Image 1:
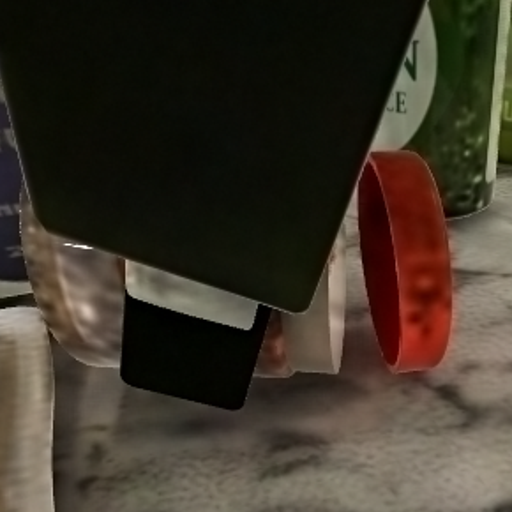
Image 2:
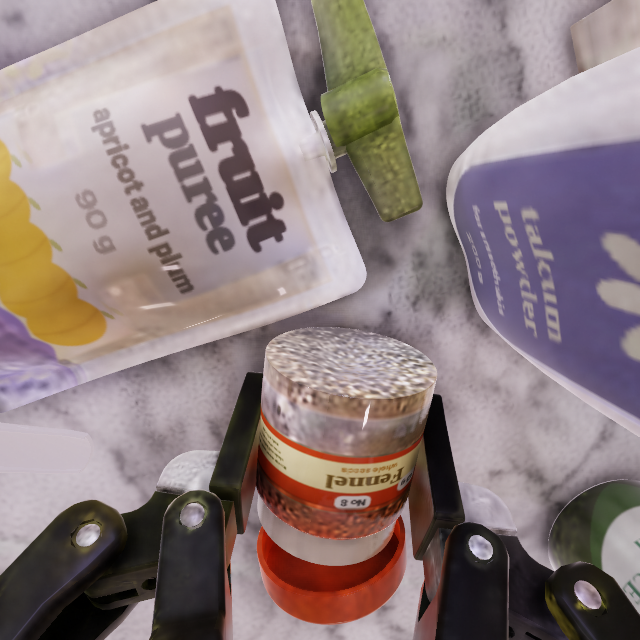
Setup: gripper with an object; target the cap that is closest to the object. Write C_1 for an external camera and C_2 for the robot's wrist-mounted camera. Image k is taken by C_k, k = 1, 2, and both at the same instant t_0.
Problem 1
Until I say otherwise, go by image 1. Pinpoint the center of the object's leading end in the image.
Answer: x=338, y=276
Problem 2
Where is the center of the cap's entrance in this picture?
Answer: x=377, y=269
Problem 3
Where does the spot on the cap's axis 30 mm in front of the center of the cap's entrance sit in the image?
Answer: x=227, y=282
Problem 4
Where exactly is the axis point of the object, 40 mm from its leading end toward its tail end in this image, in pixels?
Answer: x=133, y=260
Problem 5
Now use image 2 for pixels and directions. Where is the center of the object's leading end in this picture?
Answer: x=326, y=505
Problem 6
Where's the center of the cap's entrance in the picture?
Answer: x=330, y=530
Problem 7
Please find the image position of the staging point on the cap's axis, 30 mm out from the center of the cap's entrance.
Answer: x=317, y=441
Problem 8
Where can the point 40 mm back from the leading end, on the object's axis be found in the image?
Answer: x=345, y=384
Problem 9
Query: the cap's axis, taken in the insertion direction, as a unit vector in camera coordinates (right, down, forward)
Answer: [0.12, 0.96, 0.27]
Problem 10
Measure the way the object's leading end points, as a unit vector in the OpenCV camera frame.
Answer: [-0.12, 0.94, 0.32]
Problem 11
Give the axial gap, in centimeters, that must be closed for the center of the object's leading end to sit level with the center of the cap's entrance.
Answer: 0.83 cm
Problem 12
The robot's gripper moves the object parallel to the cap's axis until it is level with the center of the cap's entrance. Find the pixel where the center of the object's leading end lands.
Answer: x=329, y=528
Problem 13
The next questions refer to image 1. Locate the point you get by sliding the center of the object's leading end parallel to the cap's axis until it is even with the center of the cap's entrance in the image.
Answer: x=378, y=272
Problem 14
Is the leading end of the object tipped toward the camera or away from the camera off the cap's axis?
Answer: toward
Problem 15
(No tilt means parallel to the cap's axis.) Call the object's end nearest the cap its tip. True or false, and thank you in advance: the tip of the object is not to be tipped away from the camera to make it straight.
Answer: False
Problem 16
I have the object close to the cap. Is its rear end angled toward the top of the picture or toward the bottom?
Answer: Top
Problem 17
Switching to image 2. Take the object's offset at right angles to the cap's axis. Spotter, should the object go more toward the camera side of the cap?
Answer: Yes
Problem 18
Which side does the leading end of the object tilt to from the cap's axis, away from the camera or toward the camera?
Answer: away
